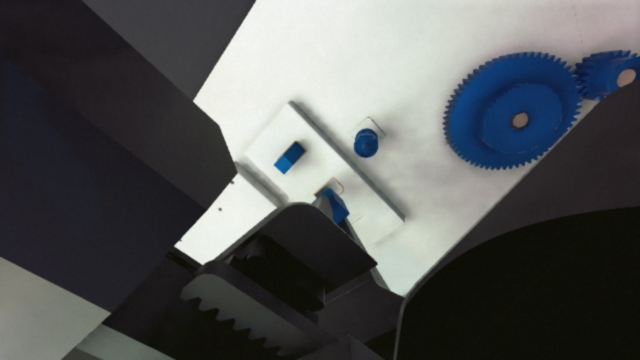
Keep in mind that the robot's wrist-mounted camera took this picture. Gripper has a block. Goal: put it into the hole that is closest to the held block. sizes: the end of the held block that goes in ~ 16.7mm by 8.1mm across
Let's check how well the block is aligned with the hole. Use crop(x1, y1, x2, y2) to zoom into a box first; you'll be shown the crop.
crop(260, 140, 360, 240)
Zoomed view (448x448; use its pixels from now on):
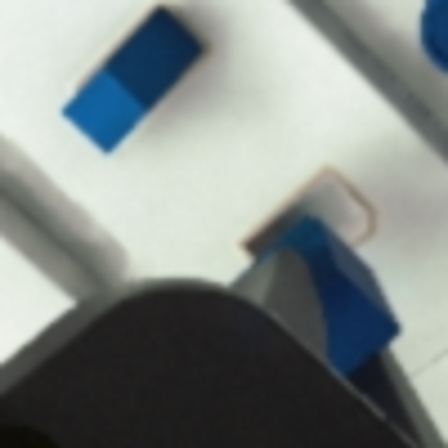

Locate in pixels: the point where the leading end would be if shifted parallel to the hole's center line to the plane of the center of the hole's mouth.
[298, 224]

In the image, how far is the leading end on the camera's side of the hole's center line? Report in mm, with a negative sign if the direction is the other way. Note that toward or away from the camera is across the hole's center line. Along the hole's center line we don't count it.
1

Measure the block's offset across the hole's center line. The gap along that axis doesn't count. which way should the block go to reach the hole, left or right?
right

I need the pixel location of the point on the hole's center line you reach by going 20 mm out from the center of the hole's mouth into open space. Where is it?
[289, 301]

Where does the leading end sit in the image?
[283, 268]

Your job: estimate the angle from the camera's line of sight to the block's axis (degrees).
26°

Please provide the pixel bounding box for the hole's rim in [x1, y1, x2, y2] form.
[247, 177, 367, 283]

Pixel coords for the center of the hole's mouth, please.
[309, 235]

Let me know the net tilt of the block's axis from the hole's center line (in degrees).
17°
